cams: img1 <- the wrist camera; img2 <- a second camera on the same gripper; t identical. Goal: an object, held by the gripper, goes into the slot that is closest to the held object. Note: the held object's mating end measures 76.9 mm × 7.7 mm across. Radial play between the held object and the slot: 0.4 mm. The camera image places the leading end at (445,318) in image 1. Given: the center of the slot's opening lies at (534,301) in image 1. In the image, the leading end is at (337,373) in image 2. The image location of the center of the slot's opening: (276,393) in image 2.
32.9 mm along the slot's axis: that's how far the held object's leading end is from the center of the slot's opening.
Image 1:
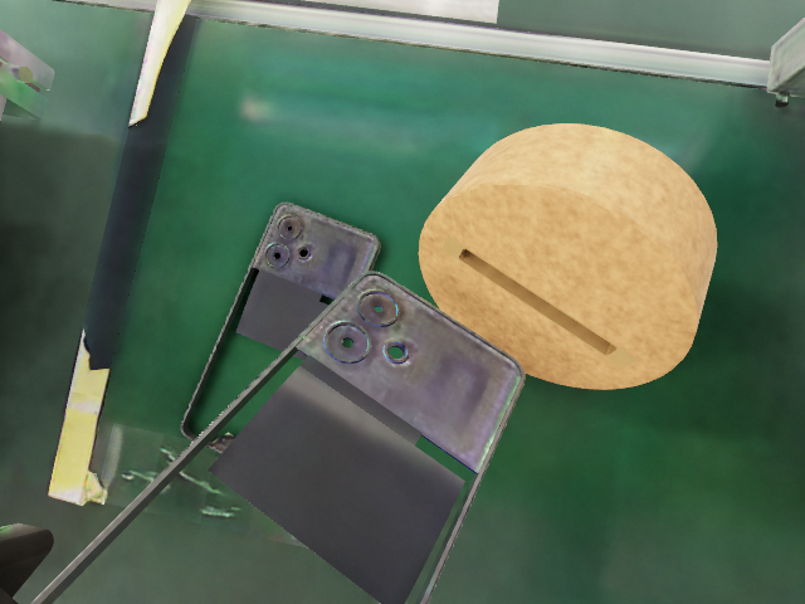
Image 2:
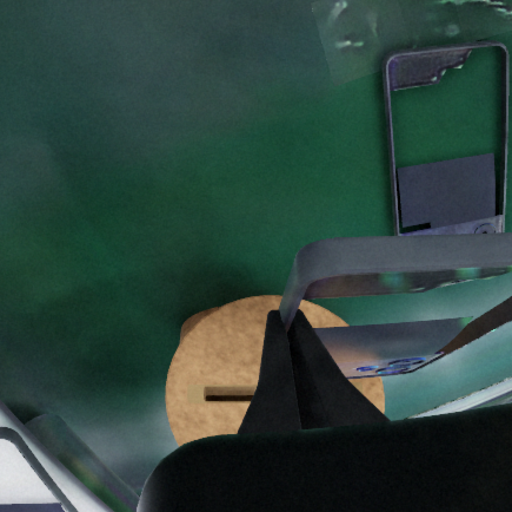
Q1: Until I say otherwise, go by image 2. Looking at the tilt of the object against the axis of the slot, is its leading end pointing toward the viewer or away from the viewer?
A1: Away
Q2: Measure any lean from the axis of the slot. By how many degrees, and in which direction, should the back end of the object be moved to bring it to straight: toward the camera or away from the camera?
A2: 8°, away from the camera
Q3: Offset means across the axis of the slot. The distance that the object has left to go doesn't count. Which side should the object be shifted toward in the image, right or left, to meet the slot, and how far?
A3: Left, 25.5 mm
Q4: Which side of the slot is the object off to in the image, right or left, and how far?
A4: Right, 25.5 mm
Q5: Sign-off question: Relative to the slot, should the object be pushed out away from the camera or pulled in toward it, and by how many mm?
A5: In toward the camera, 11.5 mm
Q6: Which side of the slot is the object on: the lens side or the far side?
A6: the far side
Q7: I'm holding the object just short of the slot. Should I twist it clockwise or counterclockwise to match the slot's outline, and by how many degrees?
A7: Clockwise, 2 degrees.
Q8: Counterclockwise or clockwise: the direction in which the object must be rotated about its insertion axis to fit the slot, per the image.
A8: clockwise
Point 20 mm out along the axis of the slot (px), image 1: (516,334)
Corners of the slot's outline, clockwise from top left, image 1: (463,247), (618,348), (606,356), (457,258)
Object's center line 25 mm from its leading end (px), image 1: (416,360)
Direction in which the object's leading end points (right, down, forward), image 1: [0.49, -0.60, 0.63]
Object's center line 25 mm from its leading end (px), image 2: (347,364)
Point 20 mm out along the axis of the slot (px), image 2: (278,382)
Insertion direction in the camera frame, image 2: [-0.21, 0.59, 0.78]
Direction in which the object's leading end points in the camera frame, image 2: [-0.22, 0.46, 0.86]
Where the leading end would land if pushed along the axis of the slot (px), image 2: (327,391)
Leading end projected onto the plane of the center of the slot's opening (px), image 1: (481,266)
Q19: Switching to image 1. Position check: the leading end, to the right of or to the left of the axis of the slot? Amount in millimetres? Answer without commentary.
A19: 27.9 mm left
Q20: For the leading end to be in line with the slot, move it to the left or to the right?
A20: Right
